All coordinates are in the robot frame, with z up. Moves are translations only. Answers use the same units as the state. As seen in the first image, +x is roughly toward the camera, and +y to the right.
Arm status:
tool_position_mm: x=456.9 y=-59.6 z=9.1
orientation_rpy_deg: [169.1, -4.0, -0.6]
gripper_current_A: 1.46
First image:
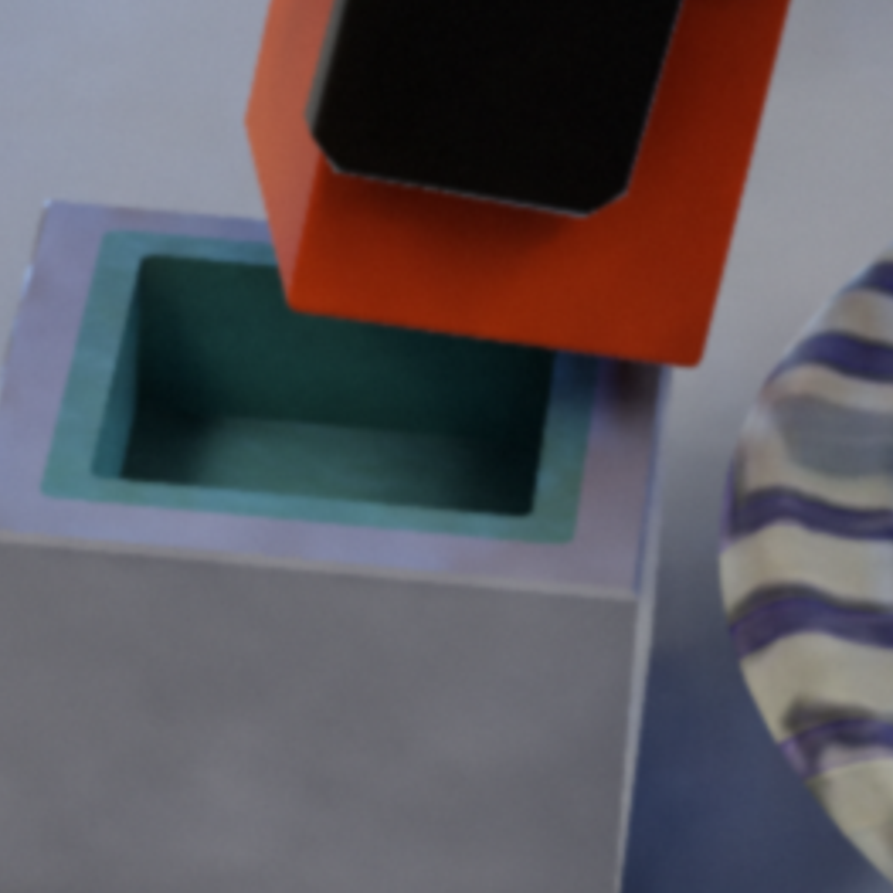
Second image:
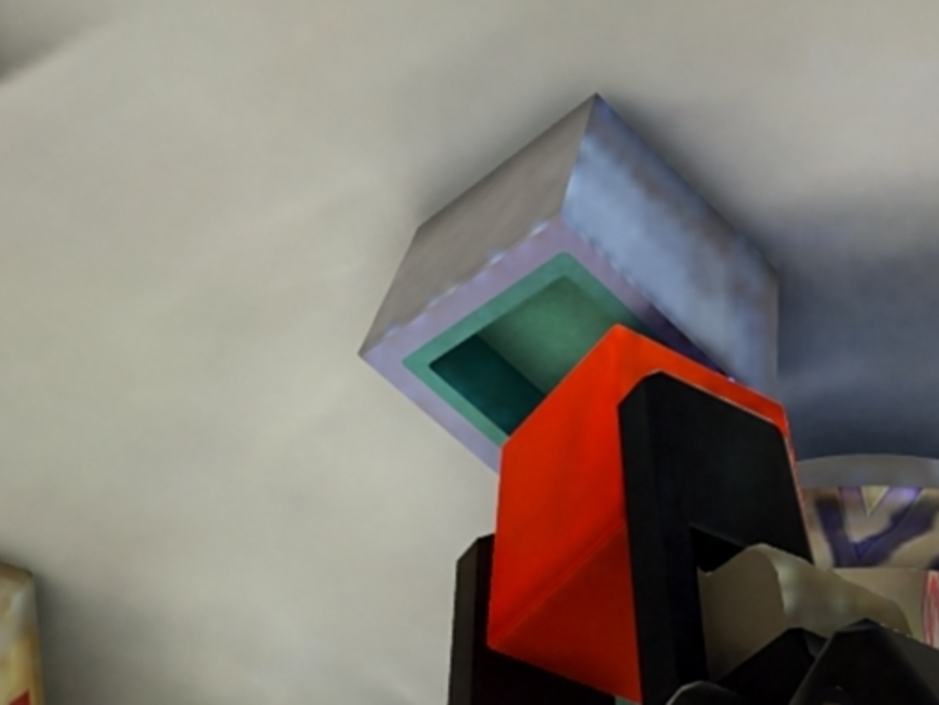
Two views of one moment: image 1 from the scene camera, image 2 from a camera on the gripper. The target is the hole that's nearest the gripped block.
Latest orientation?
[169.1, -4.0, -0.6]
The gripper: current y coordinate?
-59.6
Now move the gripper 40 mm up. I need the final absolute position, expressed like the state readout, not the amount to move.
x=456.9 y=-59.6 z=49.1
